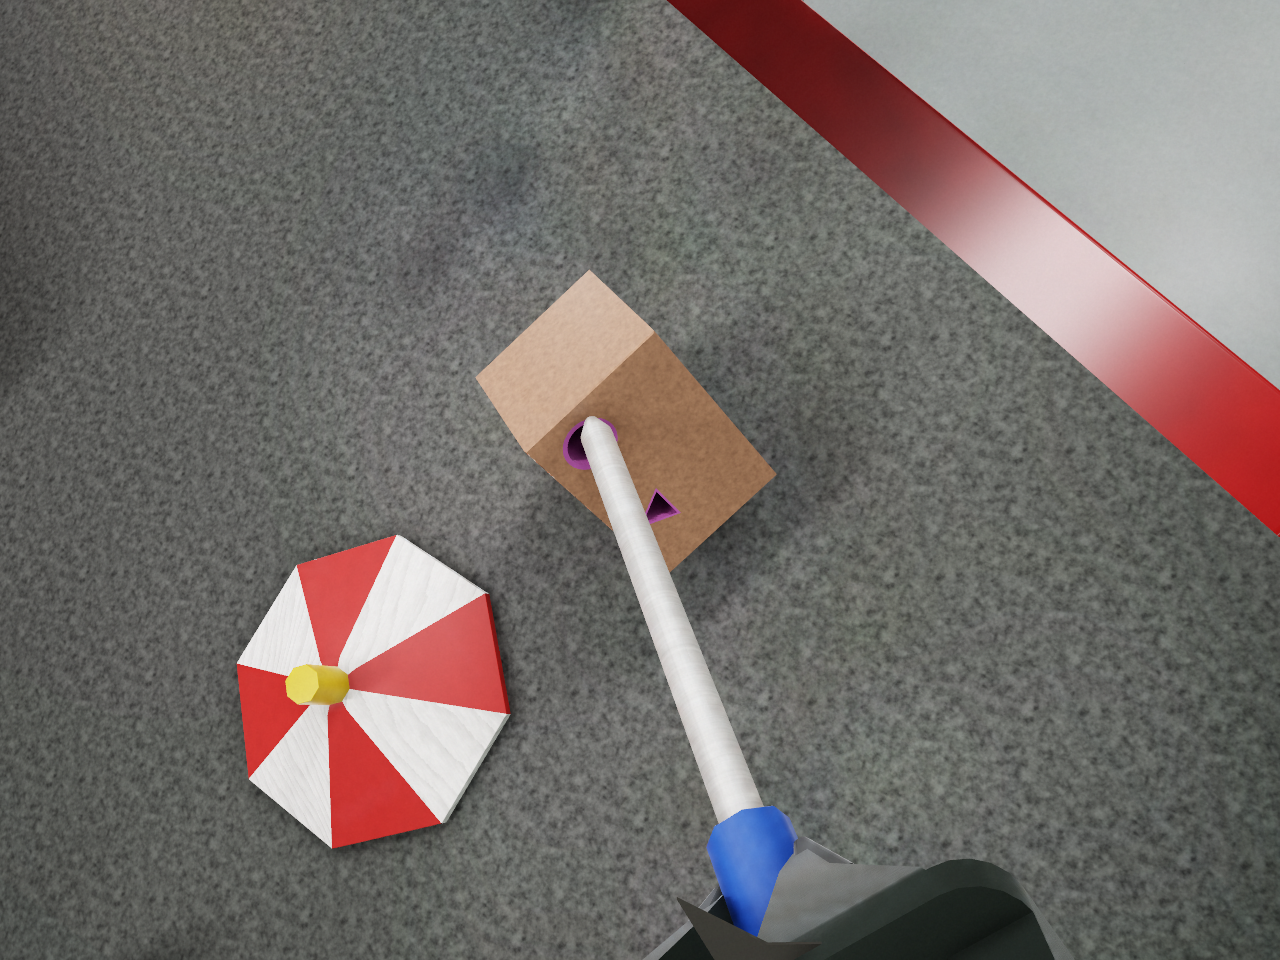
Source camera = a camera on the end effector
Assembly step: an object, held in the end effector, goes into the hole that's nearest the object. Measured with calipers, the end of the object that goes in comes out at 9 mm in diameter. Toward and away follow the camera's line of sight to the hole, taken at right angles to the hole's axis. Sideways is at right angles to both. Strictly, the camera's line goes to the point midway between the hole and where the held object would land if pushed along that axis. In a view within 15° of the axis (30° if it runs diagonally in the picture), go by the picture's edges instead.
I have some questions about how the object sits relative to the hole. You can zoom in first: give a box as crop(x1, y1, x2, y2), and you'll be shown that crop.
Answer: crop(470, 340, 660, 530)
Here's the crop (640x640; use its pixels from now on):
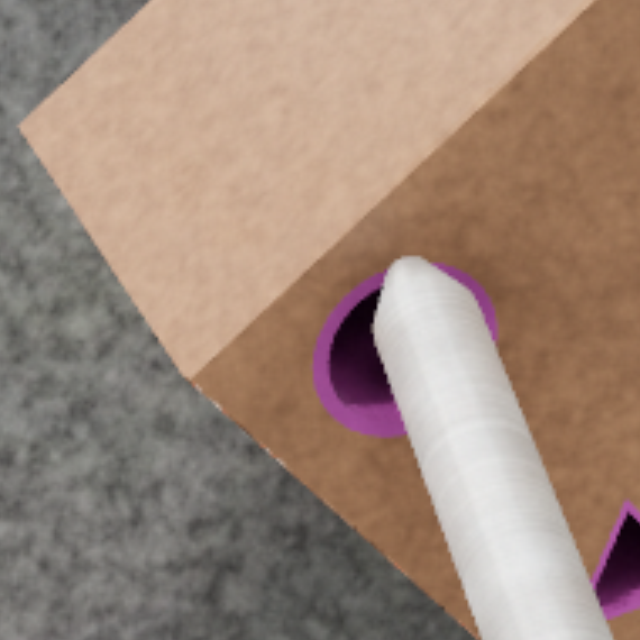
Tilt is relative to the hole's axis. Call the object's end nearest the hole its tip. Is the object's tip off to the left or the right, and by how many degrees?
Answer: The right, 11°
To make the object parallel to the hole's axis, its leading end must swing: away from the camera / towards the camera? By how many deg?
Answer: Away, 1°
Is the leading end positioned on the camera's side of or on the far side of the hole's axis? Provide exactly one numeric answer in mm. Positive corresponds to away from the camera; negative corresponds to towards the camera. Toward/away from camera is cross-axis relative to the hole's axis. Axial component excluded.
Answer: -7.7
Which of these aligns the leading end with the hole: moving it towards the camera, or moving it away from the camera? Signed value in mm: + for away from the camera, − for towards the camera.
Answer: 7.7
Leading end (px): [408, 274]
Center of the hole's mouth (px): [405, 350]
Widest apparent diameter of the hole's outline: 165 px
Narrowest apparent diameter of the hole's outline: 132 px
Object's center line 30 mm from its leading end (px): [493, 497]
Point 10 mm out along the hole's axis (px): [450, 407]
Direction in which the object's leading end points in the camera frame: [-0.25, -0.61, 0.75]
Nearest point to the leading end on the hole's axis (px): [415, 362]
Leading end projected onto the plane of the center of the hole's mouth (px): [398, 262]
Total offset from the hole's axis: 8.7 mm
